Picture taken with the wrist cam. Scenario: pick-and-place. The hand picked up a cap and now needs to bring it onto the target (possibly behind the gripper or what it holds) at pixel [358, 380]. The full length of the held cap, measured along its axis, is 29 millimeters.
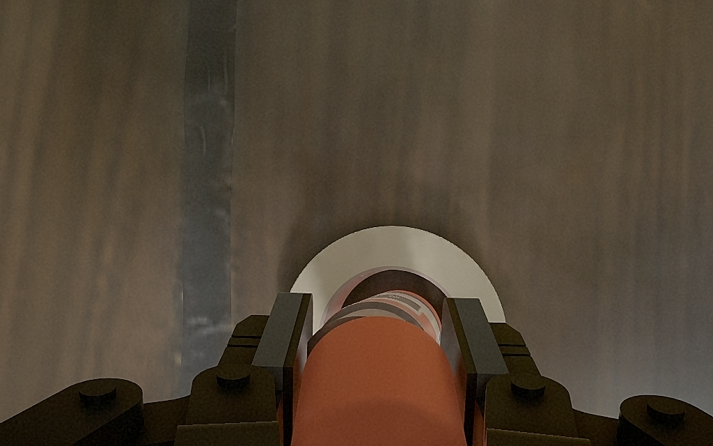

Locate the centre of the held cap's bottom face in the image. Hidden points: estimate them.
[377, 386]
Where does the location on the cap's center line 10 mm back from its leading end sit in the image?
[377, 414]
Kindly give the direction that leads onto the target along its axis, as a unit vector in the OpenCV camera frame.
[0.13, 0.05, 0.99]
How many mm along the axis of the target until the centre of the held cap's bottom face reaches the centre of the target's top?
Hard to tell from nearly end-on: about 3 to 19 mm. A side view would settle it.
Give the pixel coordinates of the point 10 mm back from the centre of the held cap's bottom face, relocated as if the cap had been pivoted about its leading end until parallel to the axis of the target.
[371, 395]
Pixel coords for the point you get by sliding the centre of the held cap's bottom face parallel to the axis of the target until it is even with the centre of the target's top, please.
[380, 381]
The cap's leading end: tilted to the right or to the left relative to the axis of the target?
left
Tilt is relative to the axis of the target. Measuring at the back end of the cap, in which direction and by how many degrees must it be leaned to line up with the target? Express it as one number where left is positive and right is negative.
+6°
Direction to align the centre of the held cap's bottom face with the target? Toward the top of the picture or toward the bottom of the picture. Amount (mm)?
0 mm
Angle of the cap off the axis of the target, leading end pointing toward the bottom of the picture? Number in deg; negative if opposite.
-19
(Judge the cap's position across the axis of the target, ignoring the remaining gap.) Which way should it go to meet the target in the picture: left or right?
Left
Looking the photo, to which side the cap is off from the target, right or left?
Right
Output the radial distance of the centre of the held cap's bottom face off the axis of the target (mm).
4
